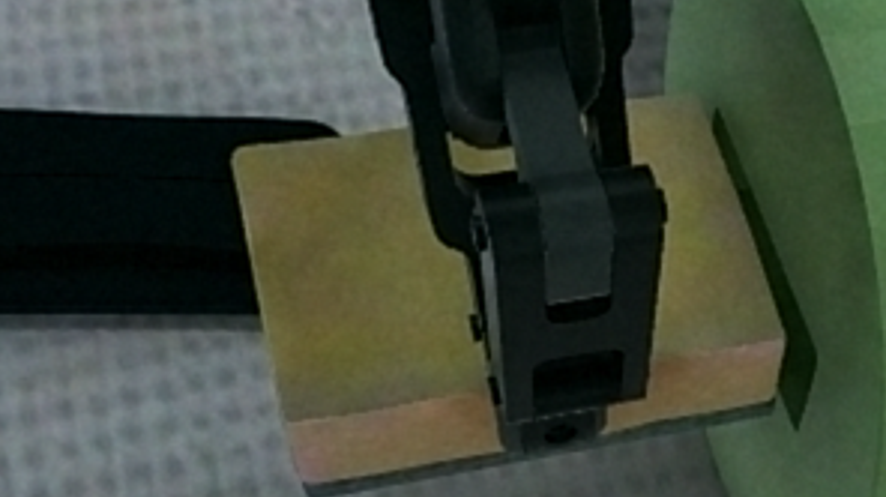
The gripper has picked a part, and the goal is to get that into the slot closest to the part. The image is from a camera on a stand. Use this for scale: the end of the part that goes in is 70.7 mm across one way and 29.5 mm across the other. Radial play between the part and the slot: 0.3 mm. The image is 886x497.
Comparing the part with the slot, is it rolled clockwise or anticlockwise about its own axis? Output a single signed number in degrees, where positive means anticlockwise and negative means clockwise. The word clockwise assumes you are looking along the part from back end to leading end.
1
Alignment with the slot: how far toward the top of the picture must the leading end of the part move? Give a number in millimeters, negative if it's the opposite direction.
-4.2
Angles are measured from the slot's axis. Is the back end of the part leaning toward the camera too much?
No
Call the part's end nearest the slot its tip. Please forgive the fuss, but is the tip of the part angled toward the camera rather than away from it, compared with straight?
Yes
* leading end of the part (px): (739, 251)
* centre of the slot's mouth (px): (756, 268)
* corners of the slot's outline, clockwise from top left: (715, 99), (819, 357), (796, 437), (702, 192)
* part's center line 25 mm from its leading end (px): (628, 268)
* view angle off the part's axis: 76 degrees
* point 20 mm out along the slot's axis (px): (669, 282)
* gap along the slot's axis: 3.2 mm
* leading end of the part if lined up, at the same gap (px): (742, 270)
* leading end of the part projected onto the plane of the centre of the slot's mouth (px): (752, 249)
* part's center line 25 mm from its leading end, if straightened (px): (629, 268)
